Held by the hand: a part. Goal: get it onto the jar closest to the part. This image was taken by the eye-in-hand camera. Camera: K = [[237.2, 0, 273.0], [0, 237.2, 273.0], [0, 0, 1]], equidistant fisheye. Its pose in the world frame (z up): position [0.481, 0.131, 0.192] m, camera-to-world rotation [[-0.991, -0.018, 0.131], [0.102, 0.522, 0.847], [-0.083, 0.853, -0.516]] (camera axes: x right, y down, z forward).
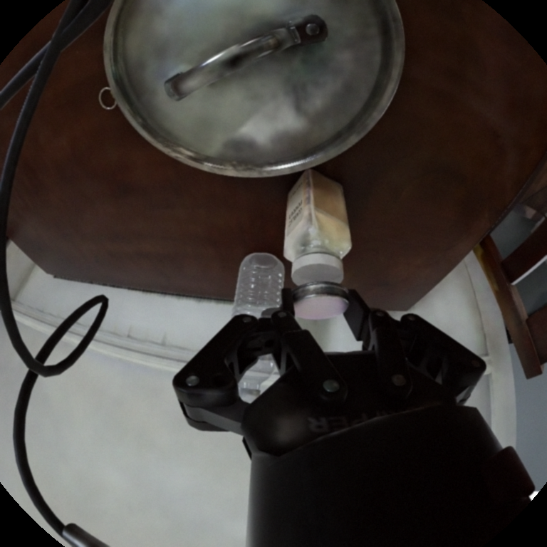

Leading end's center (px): (318, 295)
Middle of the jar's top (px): (317, 278)
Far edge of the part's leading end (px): (318, 307)
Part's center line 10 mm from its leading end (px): (319, 308)
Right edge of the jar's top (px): (343, 277)
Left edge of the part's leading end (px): (288, 297)
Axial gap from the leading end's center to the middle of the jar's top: 12.3 mm
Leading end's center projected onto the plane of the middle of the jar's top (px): (318, 281)
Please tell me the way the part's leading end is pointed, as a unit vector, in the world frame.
[0.05, 0.00, -1.00]
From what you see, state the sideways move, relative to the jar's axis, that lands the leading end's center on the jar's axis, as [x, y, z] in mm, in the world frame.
[0.8, -4.3, 0.0]
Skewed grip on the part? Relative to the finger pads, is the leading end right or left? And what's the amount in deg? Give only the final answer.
Right, 1°
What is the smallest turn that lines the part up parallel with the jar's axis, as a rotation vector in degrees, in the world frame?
[0, 3, 0]
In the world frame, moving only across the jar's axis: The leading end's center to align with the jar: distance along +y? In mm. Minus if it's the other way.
-4.3
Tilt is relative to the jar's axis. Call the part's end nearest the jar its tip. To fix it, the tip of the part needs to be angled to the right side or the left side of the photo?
It needs to be angled to the right side.
